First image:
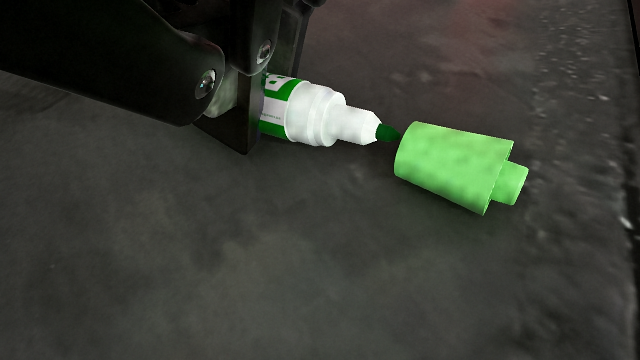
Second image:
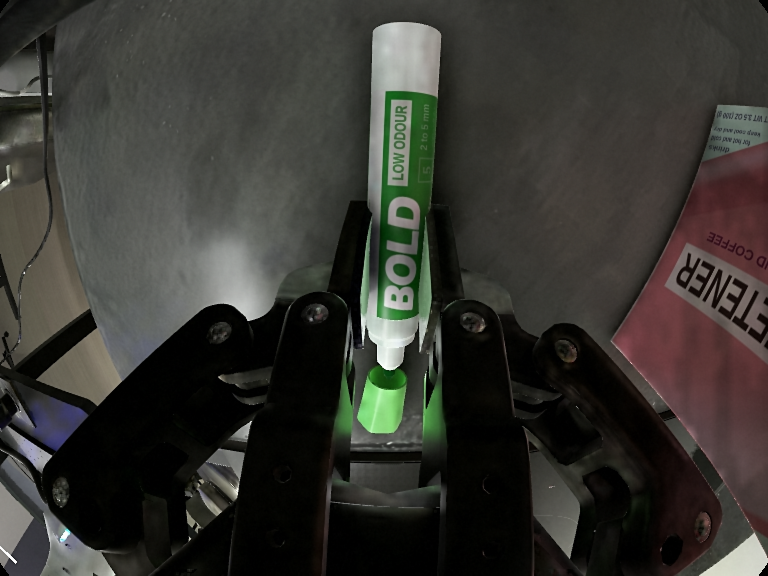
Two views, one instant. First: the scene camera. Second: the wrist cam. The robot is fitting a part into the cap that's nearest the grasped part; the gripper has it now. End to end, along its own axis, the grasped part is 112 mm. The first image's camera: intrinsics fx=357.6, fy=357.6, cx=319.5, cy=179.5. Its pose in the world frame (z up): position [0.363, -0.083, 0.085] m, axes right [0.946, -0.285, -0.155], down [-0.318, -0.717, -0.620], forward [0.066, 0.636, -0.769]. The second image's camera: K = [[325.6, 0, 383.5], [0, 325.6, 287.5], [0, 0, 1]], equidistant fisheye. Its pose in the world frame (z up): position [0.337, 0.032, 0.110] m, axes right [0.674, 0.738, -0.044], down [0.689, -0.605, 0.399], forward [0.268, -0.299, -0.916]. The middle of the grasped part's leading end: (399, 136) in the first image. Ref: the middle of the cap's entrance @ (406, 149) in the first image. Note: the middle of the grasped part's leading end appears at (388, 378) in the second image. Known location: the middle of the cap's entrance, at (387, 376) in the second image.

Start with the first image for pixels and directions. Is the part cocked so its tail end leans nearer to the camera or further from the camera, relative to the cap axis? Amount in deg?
nearer, 4°
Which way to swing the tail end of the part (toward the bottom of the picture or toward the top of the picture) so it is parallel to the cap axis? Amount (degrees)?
up, 4°
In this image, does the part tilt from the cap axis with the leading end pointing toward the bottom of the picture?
no
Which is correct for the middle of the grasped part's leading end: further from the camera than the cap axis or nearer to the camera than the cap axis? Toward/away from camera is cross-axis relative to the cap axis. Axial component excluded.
nearer
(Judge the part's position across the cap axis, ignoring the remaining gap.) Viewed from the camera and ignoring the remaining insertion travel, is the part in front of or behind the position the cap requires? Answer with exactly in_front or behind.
in_front
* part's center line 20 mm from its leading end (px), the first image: (331, 119)
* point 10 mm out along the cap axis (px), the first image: (373, 137)
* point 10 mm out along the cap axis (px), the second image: (391, 355)
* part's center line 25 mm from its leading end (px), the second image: (392, 319)
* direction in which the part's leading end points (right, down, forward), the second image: [-0.04, 0.91, 0.42]
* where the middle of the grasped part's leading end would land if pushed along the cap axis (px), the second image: (387, 382)
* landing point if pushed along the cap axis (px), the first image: (407, 139)
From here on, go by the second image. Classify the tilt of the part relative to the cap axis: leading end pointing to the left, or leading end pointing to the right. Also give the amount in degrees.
right, 6°
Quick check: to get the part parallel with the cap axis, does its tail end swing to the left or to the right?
right
